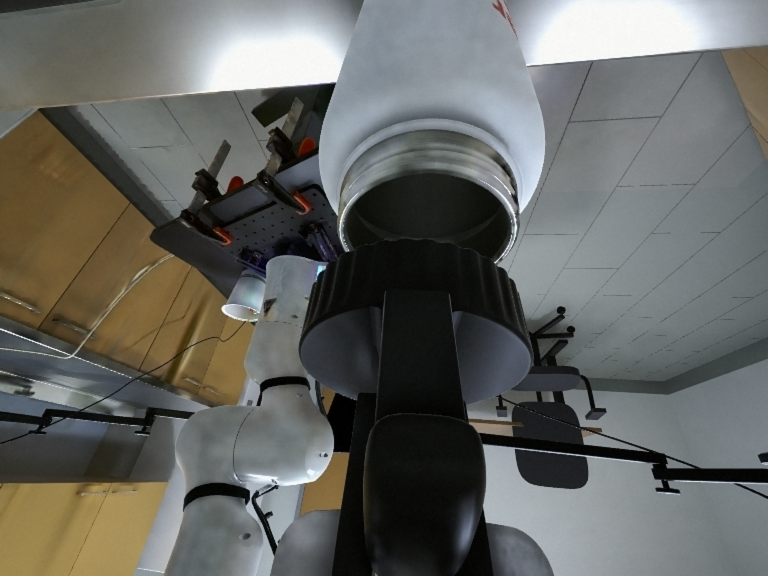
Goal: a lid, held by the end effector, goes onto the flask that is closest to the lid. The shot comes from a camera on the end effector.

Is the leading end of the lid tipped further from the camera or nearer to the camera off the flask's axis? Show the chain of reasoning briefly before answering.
If it were straight, the lid would be seen about 63° from end-on
It's seen about 54° from end-on
Its tail end leans 63 - 54 = 9° nearer to the camera, so its leading end points further from the camera
Answer: further

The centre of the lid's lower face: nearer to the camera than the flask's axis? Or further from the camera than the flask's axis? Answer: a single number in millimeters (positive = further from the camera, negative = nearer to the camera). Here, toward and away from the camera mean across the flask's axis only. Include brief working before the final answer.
Leading end at (411, 311), flask at (424, 242)
Gap along the axis ≈ 22.8 mm
Pushed straight on, it lands at (414, 259)
Its miss has a component of 17.1 px further from the camera
Scale that way ≈ 1.7 px/mm
Offset = 17.1 / 1.7 = 10.1 mm
Answer: +10.1

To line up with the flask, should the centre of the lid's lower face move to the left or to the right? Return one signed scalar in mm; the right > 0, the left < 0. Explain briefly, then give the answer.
Leading end at (411, 311), flask at (424, 242)
Gap along the axis ≈ 22.8 mm
Pushed straight on, it lands at (414, 259)
Its miss has a component of 9.6 px to the left
Scale that way ≈ 2.71 px/mm
Offset = 9.6 / 2.71 = 3.5 mm
Answer: +3.5
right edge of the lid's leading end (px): (515, 315)
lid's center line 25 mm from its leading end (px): (409, 380)
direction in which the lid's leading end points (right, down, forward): [0.09, -0.76, 0.64]
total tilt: 8°
